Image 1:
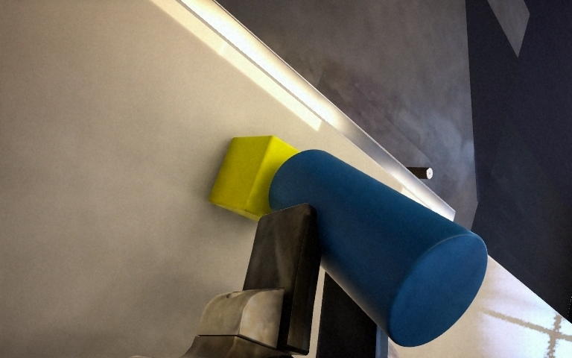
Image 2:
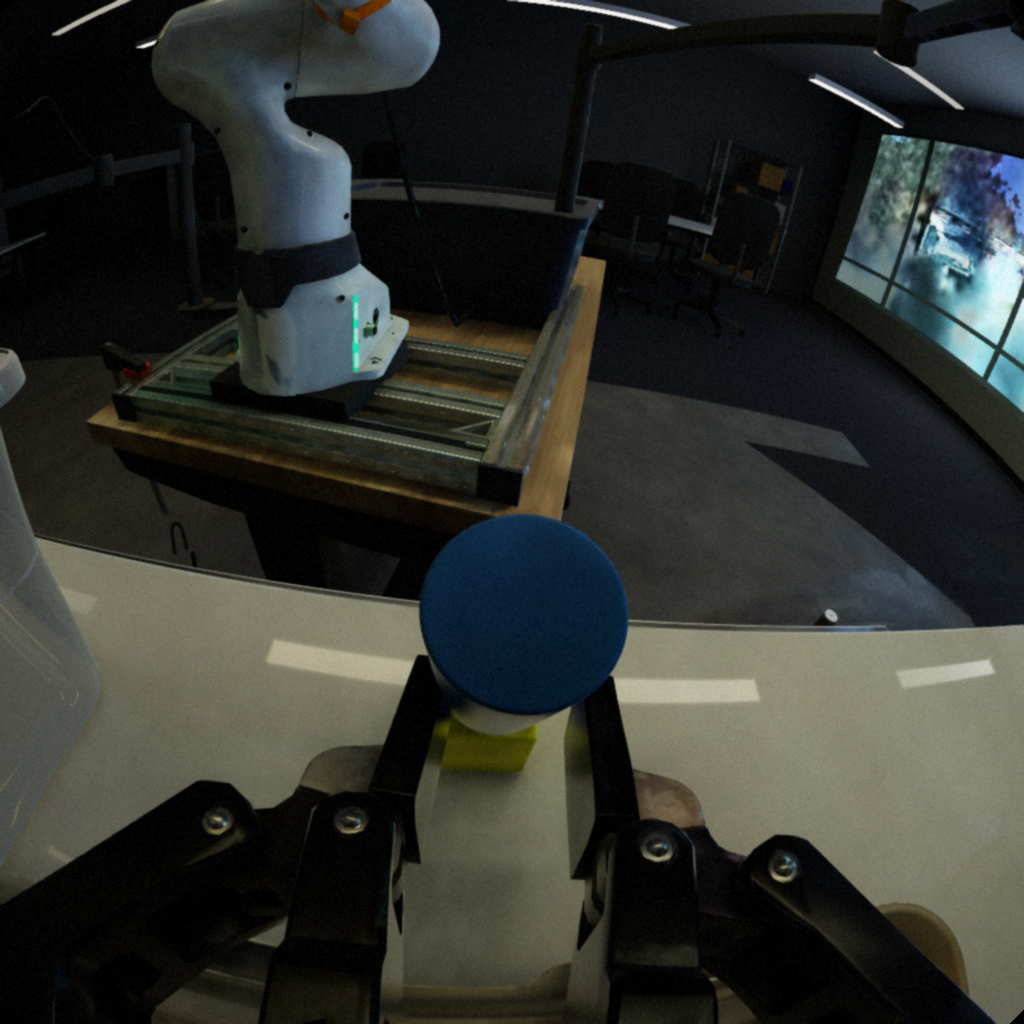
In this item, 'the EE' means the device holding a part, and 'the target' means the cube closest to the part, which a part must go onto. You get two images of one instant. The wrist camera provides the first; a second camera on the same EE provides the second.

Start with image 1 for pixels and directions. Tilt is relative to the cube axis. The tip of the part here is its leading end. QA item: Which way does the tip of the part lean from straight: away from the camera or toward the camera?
The tip leans 7.0° away from the camera.
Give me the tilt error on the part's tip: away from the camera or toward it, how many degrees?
Away from the camera, 7.0°
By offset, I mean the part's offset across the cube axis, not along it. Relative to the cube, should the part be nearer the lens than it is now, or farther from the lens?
Nearer
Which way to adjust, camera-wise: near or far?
Near.
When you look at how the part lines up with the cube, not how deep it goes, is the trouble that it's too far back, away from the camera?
Yes
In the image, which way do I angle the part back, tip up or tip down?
Tip down
